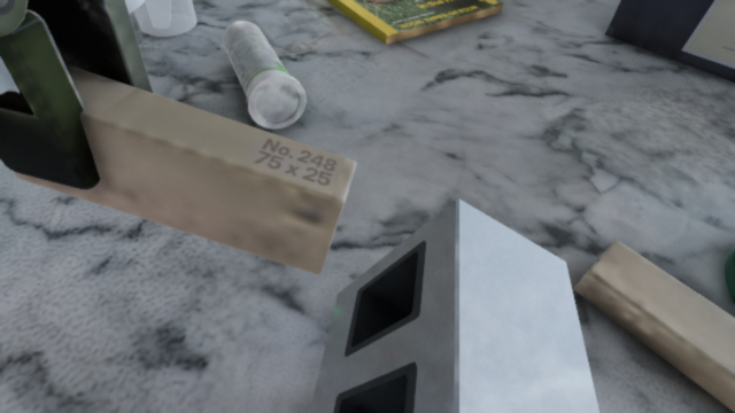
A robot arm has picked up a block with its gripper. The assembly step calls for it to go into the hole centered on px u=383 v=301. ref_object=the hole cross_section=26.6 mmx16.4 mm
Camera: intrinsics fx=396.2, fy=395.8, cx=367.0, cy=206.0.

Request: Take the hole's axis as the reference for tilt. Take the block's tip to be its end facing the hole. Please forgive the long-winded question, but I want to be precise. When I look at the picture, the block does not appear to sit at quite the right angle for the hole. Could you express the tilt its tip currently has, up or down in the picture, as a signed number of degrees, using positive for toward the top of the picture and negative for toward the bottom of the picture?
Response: +8°
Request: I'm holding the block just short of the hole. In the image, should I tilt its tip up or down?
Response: Down
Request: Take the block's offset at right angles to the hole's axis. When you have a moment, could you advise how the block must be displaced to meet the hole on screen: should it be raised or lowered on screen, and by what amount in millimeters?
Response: Lowered, 12.6 mm
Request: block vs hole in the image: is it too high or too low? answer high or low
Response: high
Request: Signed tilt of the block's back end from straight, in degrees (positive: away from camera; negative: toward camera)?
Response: +14°
